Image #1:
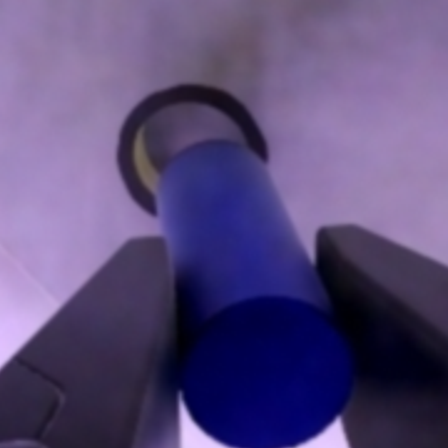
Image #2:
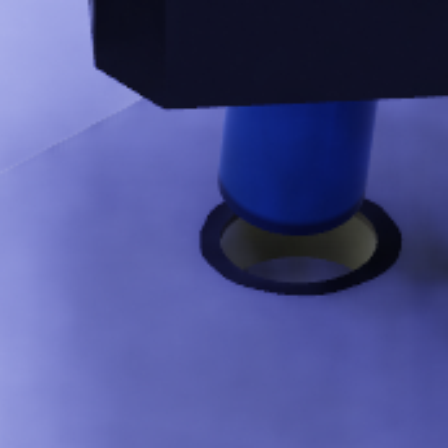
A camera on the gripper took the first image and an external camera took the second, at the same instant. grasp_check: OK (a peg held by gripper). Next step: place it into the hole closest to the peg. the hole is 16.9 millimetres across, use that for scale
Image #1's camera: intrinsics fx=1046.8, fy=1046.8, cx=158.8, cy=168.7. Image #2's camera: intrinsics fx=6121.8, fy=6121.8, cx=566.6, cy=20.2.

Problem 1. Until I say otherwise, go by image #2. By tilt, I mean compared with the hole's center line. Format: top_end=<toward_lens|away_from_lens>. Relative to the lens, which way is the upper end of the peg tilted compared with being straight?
top_end=toward_lens
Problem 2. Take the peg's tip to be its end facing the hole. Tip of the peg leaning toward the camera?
No
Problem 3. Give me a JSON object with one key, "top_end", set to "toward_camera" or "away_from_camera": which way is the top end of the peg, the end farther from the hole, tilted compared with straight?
{"top_end": "toward_camera"}
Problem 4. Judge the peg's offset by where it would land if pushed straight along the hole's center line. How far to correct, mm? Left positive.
-1 mm
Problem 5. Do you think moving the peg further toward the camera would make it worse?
Yes
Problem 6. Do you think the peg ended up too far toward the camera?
Yes
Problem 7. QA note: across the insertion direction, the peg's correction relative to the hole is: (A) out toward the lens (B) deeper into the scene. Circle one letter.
B
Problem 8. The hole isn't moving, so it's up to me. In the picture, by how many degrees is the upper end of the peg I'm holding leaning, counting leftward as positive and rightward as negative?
-5°
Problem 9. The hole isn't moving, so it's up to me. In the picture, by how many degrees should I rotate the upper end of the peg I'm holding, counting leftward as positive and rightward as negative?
5°
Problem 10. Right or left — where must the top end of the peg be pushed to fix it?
It must be pushed to the left.
